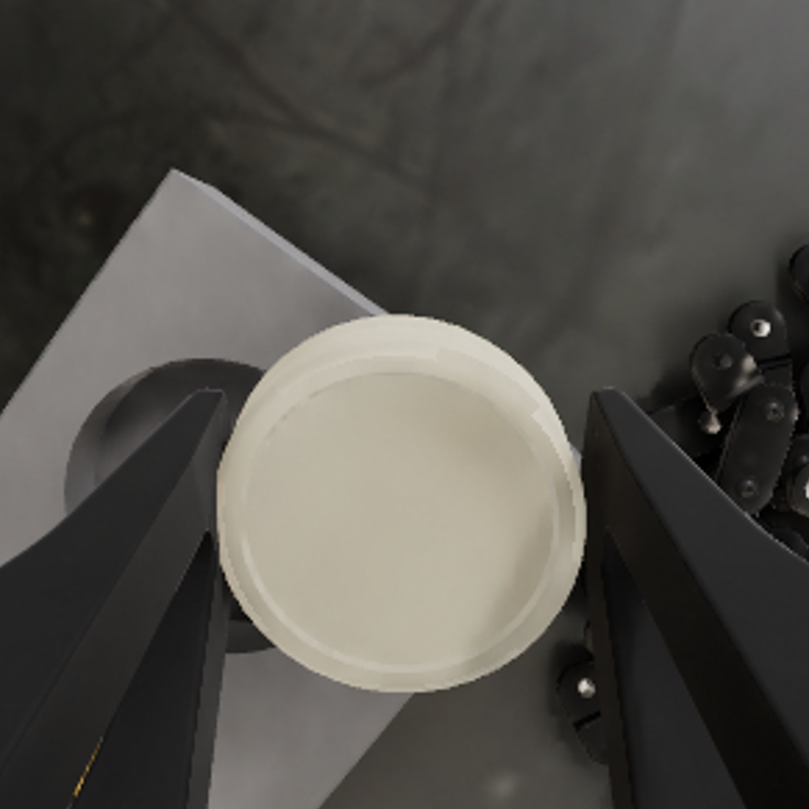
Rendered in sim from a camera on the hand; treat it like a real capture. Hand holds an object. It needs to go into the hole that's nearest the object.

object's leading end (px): (401, 477)
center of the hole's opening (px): (213, 510)
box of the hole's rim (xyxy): [64, 358, 369, 653]
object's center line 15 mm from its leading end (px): (399, 505)
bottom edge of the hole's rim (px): (217, 656)
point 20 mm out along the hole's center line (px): (182, 543)
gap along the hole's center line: 19.5 mm
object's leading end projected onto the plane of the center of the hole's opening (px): (403, 451)
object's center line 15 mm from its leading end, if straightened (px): (399, 502)
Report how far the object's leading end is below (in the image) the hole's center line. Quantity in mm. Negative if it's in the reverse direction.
-9.1
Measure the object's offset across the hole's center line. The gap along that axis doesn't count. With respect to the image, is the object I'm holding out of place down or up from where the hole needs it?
up
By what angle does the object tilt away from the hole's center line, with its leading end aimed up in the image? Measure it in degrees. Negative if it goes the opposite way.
+1
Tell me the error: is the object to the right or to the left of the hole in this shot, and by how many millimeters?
To the right, 26.6 millimeters
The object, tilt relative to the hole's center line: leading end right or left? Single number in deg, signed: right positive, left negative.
0
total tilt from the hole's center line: 1°
